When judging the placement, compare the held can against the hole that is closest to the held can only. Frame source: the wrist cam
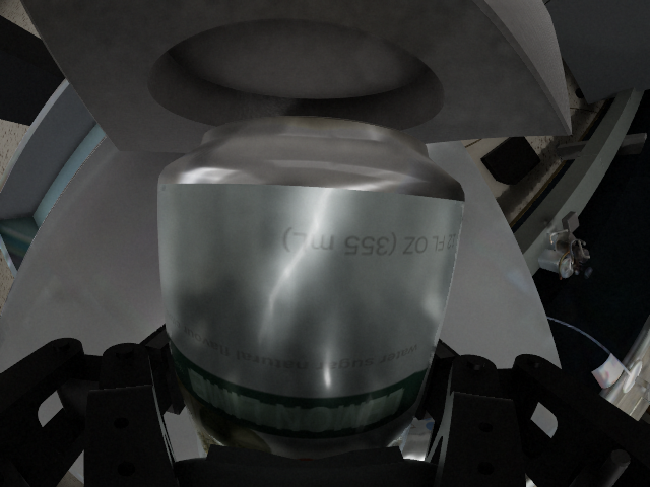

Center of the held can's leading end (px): [315, 139]
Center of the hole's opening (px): [294, 103]
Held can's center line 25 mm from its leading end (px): [307, 247]
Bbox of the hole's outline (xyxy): [147, 19, 444, 136]
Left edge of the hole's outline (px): [162, 106]
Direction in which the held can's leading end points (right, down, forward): [0.07, -0.98, -0.19]
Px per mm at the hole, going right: 4.2
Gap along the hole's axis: 0.0090 m
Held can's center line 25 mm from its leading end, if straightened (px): [308, 248]
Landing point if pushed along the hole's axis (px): [317, 103]
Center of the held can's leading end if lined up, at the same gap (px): [291, 139]
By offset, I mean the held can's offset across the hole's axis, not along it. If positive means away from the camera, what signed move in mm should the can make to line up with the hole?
+1.1 mm
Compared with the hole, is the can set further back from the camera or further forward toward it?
Further forward
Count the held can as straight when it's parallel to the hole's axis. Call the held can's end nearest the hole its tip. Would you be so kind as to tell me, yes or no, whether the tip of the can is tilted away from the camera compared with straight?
No
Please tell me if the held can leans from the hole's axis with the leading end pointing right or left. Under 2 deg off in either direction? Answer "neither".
neither
